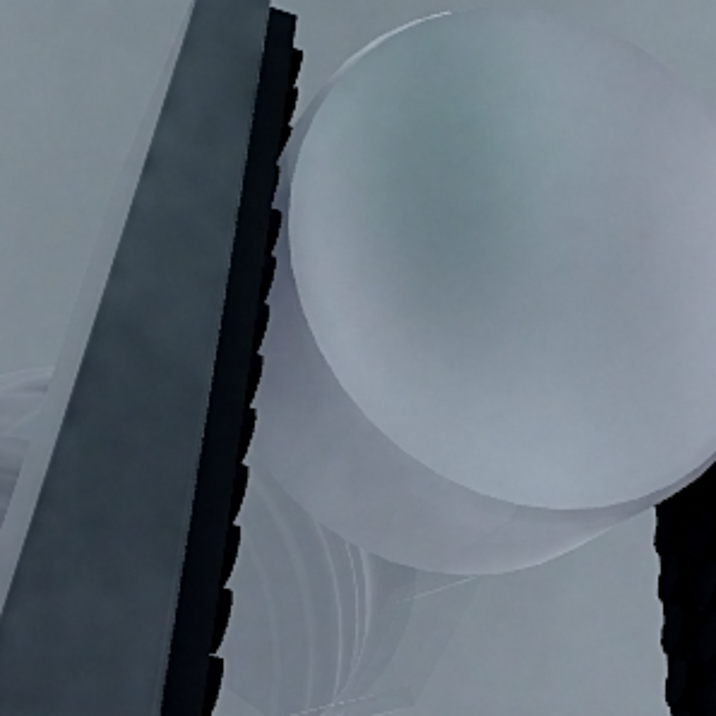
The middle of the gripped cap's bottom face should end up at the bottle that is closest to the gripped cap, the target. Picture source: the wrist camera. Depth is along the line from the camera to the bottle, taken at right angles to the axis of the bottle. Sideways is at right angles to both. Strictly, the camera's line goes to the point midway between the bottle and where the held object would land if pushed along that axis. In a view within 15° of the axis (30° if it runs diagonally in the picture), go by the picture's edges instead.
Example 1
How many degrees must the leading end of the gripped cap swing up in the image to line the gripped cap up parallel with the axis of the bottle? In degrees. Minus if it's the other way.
4.6
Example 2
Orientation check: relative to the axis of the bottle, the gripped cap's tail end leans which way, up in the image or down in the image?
Up
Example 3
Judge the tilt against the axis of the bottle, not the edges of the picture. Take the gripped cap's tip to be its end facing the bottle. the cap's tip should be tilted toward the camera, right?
yes
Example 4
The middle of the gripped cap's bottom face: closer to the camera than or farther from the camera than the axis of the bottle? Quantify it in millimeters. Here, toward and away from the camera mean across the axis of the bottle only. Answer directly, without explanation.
11 mm farther
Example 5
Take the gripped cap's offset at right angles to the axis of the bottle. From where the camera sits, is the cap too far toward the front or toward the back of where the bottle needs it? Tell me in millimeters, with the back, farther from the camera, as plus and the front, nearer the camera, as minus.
+11 mm
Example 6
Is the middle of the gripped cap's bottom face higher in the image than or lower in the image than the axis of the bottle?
Higher
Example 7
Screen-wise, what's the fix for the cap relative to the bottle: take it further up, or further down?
Take it further down on the screen.
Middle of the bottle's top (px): (301, 537)
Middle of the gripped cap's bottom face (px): (444, 334)
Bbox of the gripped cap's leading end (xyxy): [210, 114, 662, 576]
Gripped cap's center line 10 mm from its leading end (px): (495, 288)
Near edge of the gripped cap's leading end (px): (239, 441)
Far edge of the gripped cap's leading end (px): (626, 238)
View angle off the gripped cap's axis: 26.0 degrees
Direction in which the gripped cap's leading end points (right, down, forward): [-0.34, 0.42, 0.84]
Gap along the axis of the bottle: 13 mm
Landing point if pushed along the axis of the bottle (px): (376, 375)
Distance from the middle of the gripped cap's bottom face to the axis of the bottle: 13 mm
